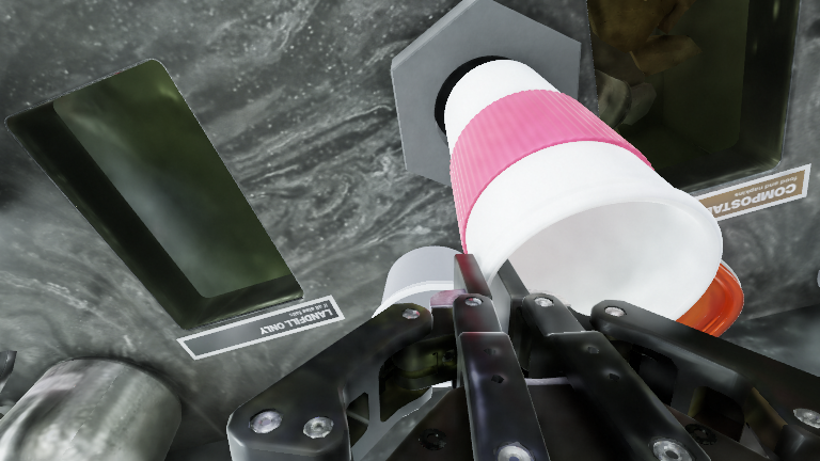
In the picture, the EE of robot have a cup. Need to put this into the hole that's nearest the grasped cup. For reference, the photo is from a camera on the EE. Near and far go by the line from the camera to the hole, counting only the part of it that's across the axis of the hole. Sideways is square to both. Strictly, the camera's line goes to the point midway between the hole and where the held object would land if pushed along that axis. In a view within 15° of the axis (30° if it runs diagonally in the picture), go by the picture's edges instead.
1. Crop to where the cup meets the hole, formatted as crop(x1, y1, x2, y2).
crop(330, 0, 740, 410)
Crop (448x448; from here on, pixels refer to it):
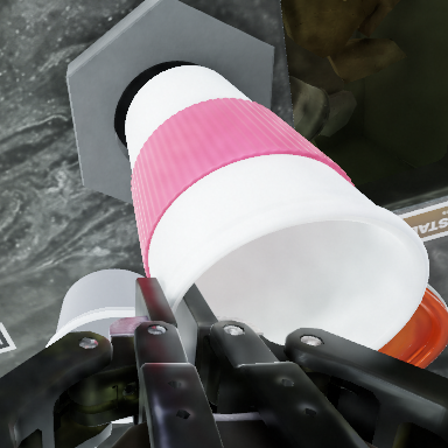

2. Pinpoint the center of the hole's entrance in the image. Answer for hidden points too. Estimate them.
[171, 122]

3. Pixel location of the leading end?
[180, 121]

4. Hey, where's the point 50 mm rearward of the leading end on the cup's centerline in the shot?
[202, 162]

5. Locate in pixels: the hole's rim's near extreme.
[142, 71]

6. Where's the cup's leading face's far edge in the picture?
[203, 161]

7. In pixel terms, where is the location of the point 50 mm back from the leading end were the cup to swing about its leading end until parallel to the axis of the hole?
[197, 149]

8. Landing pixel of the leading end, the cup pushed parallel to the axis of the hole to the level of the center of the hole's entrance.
[177, 117]

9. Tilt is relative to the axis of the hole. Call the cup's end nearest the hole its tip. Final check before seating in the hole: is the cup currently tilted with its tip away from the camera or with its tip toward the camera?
It is tilted with its tip 9° toward the camera.

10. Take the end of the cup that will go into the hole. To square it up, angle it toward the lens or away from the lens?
Away from the lens

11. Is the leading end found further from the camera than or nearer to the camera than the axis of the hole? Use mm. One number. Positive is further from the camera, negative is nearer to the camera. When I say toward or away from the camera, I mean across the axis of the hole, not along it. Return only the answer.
-0.3

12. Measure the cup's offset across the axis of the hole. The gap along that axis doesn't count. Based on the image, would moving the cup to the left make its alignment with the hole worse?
No

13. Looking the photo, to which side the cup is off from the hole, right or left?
Right

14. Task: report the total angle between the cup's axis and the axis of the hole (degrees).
9 degrees
